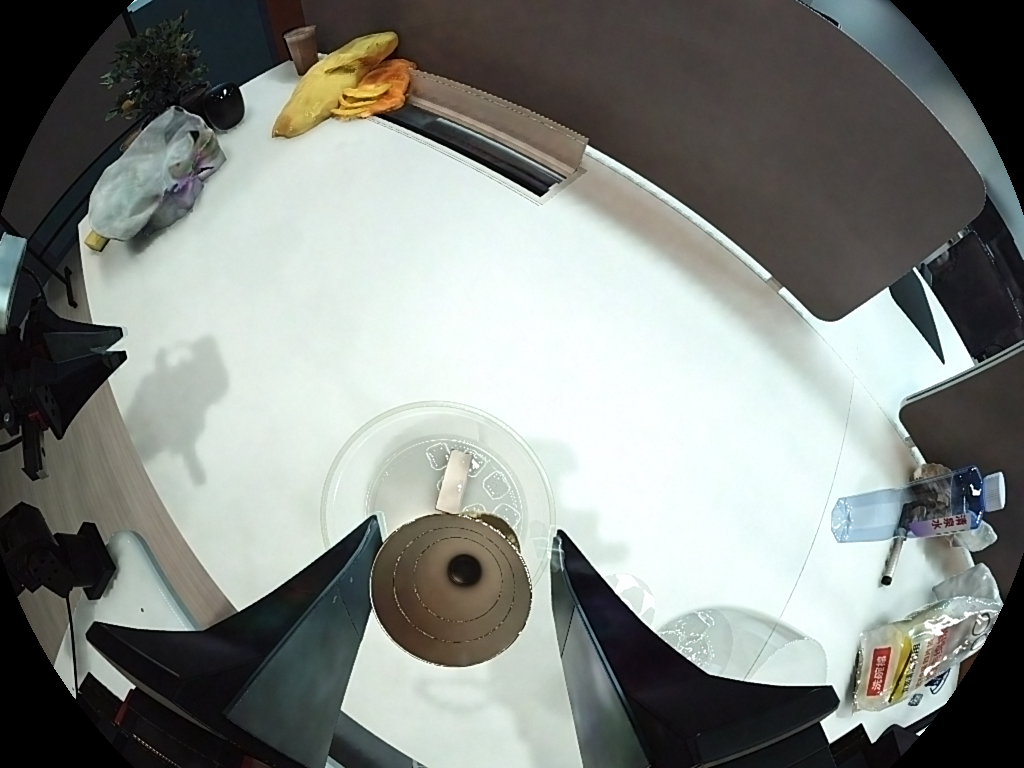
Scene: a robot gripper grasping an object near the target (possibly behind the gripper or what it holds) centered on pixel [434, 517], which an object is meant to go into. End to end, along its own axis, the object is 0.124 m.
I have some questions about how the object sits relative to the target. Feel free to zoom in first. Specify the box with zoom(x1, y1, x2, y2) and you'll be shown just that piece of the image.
zoom(160, 208, 720, 768)
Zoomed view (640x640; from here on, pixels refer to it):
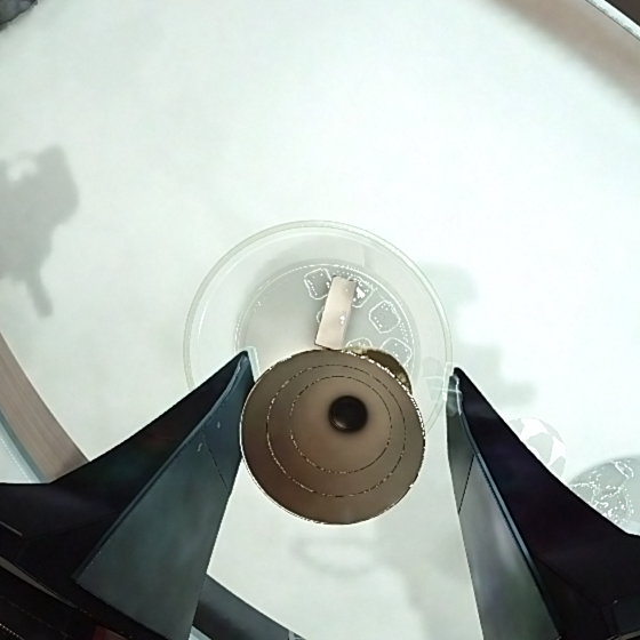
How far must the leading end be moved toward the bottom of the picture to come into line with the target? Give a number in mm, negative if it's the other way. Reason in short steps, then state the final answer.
Leading end at [361, 394], target at [313, 354]
Gap along the axis ≈ 10.8 mm
Pushed straight in, it lands at [360, 392]
Its miss has a component of 37.1 px toward the bottom of the picture
Scale that way ≈ 1.81 px/mm
Offset = 37.1 / 1.81 = 20.5 mm
Answer: -20.5
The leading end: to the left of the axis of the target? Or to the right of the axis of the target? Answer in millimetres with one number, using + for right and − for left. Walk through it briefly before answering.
Leading end at [361, 394], target at [313, 354]
Gap along the axis ≈ 10.8 mm
Pushed straight in, it lands at [360, 392]
Its miss has a component of 47.9 px right
Scale that way ≈ 1.85 px/mm
Offset = 47.9 / 1.85 = 25.9 mm
Answer: 25.9
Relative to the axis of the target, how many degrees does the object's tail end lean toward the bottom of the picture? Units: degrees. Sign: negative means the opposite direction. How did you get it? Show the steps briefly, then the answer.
Leading end at [361, 394]
50 mm back along its center line: [353, 405]
If it were straight, that would be at [362, 408]
The difference has a component of 2.7 px toward the top of the picture
At about 2.4 px/mm, that's 2.7 / 2.4 = 1.1 mm
Its tail end leans asin(1.1 / 50) = 1° that way, so its leading end points toward the bottom of the picture
Answer: -1
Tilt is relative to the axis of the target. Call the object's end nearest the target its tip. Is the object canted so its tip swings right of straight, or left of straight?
Right
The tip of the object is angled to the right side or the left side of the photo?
It is angled to the right side.
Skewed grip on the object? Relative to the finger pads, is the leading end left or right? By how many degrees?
0°
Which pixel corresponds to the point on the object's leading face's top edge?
[361, 345]
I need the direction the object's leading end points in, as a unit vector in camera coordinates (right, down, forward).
[-0.04, 0.36, 0.93]
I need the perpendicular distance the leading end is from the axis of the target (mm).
33.0
